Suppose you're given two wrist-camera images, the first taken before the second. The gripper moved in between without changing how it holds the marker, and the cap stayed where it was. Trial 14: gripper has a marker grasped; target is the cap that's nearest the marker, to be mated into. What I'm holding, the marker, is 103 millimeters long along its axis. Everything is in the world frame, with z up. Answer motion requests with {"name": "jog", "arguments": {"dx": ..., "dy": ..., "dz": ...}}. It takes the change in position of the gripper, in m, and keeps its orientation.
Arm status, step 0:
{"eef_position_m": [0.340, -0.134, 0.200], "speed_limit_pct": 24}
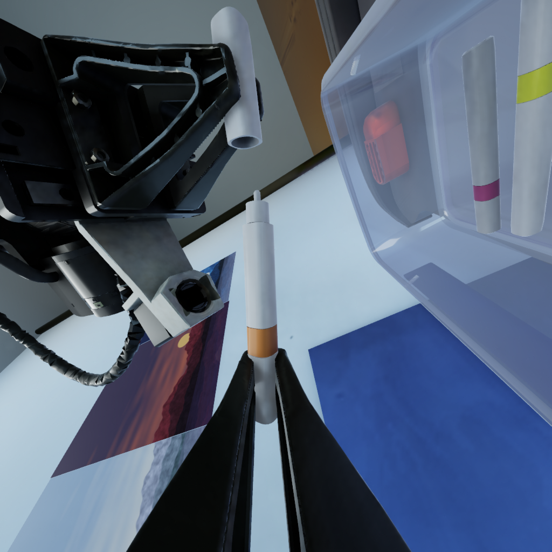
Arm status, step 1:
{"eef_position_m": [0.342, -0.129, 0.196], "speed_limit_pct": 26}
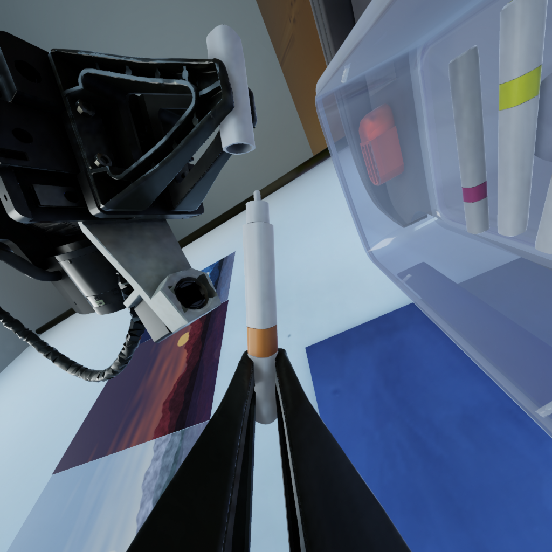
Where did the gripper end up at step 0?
[0.340, -0.134, 0.200]

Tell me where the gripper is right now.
[0.342, -0.129, 0.196]
